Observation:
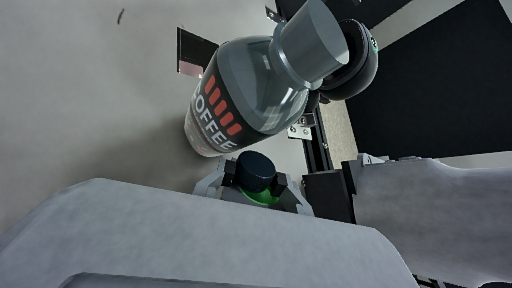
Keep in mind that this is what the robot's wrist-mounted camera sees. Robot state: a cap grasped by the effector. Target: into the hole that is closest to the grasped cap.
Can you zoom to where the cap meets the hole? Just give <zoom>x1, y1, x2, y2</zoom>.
<zoom>200, 130, 300, 230</zoom>
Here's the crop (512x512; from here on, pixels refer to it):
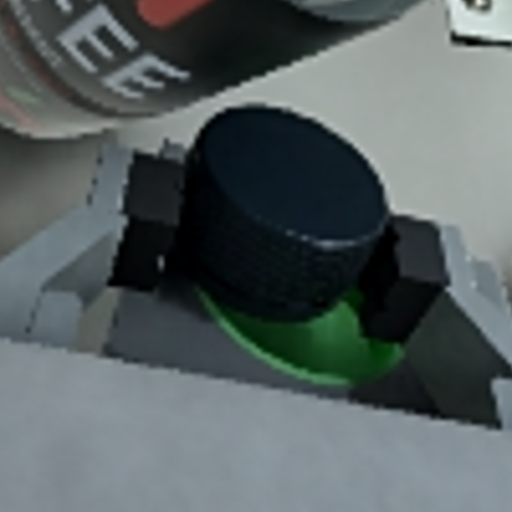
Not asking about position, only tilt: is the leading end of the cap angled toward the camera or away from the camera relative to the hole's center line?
away
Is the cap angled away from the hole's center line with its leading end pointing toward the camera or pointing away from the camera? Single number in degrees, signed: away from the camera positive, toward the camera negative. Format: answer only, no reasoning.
+4.4
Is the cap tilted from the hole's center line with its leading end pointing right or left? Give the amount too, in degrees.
0.1° right
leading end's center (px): (258, 239)
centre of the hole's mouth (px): (300, 283)
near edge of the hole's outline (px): (266, 353)
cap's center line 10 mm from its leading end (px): (278, 202)
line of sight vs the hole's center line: 53.6°
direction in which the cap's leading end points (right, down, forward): [-0.39, 0.79, 0.47]
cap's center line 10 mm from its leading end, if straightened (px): (279, 200)
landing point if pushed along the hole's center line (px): (250, 255)
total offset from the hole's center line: 11.1 mm
